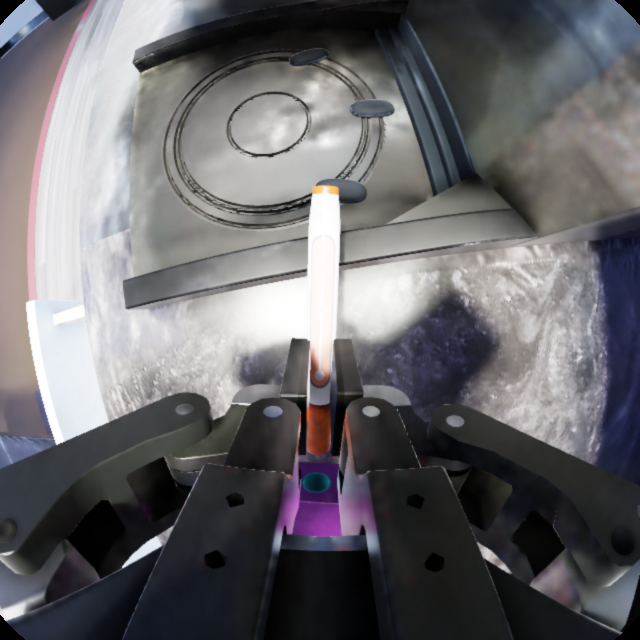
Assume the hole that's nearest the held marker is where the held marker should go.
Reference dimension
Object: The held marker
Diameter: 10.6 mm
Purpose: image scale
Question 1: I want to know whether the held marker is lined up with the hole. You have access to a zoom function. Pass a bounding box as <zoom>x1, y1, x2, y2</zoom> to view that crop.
<zoom>260, 360, 420, 520</zoom>
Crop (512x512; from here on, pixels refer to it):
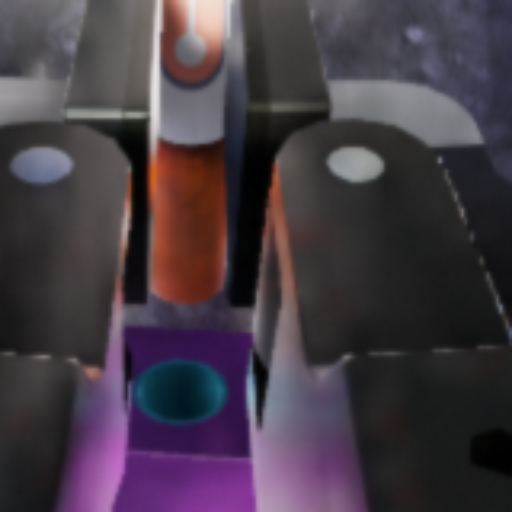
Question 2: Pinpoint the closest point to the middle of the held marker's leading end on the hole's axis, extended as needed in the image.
(181, 278)
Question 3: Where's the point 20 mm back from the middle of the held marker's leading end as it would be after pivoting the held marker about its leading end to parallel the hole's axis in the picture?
(186, 147)
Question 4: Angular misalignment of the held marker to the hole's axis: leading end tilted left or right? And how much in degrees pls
1° left
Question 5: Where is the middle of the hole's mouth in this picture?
(180, 391)
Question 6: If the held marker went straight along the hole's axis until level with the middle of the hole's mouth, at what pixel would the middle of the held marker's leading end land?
(184, 392)
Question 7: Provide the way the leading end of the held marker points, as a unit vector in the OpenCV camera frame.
[-0.03, 0.96, 0.28]
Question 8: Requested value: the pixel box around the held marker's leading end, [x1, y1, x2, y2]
[145, 255, 224, 305]
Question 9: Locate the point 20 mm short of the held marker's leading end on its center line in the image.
(189, 150)
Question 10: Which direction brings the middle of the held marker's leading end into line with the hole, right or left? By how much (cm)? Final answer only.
0.05 cm left
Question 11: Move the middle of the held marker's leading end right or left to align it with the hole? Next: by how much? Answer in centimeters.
0.05 cm left
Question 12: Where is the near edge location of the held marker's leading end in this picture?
(184, 305)
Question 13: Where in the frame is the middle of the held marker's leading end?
(185, 279)
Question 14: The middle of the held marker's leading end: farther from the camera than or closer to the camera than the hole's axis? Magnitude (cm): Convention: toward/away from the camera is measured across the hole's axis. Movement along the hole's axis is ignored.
0.03 cm closer
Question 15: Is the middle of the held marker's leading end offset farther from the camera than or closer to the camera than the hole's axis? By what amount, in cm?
0.03 cm closer
